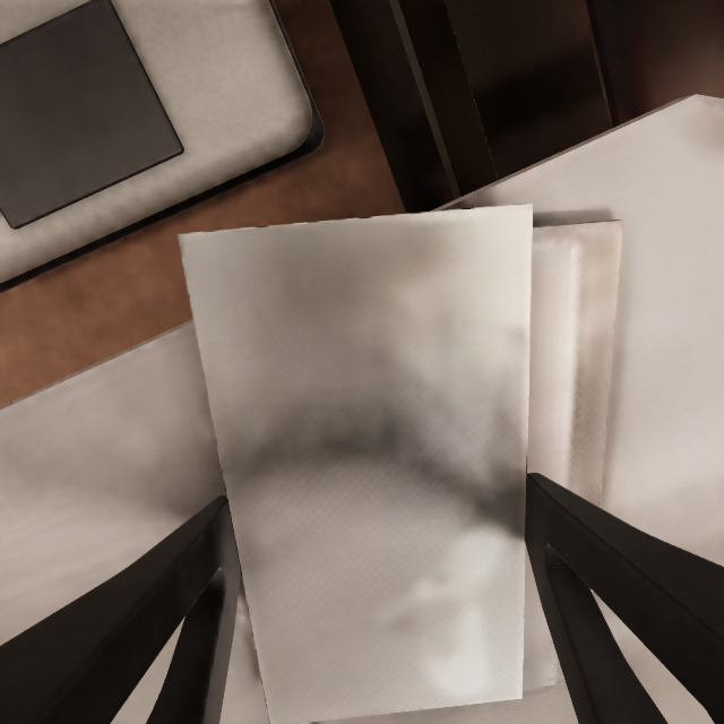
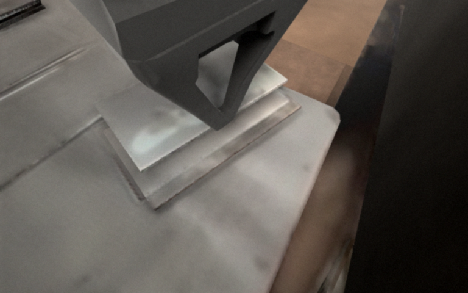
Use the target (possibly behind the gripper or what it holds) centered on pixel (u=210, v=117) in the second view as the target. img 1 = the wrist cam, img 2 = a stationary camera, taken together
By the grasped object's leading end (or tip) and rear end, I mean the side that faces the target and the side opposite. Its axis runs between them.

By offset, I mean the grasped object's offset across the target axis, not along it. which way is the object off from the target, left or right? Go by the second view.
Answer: left

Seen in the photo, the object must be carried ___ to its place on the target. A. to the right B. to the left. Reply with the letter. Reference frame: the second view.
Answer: A

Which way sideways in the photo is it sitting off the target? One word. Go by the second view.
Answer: left

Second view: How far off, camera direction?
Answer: 18.8 mm too far from the camera.

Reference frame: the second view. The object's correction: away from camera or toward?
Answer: Toward the camera.
